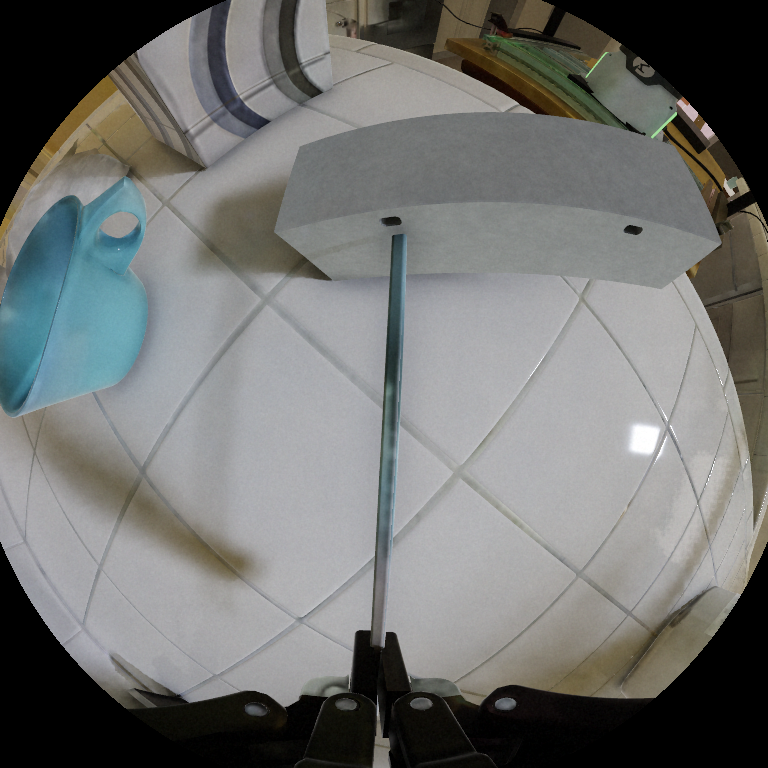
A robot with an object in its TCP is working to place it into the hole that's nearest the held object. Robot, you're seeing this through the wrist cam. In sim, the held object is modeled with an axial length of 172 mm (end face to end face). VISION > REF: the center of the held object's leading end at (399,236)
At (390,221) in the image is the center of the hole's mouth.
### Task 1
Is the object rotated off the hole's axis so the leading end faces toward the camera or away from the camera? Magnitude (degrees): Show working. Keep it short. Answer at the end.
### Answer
If it were straight, the object would be seen about 57° from end-on
It's seen about 54° from end-on
Its rear end leans 57 - 54 = 3° toward the camera, so its leading end points away from the camera
Final answer: 3 degrees away

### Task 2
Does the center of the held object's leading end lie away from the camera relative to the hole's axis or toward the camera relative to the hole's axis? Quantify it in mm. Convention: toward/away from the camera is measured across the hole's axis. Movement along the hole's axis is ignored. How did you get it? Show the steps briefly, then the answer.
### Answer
Leading end at (399,236), hole at (390,221)
Gap along the axis ≈ 2.0 mm
Pushed straight in, it lands at (399,231)
Its miss has a component of 9.4 px away from the camera
Scale that way ≈ 1.89 px/mm
Offset = 9.4 / 1.89 = 5.0 mm
Final answer: 5.0 mm away
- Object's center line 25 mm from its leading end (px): (396,313)
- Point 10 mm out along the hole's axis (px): (388,250)
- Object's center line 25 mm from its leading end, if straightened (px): (395,315)
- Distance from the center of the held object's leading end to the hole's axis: 5.7 mm
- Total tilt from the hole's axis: 3 degrees
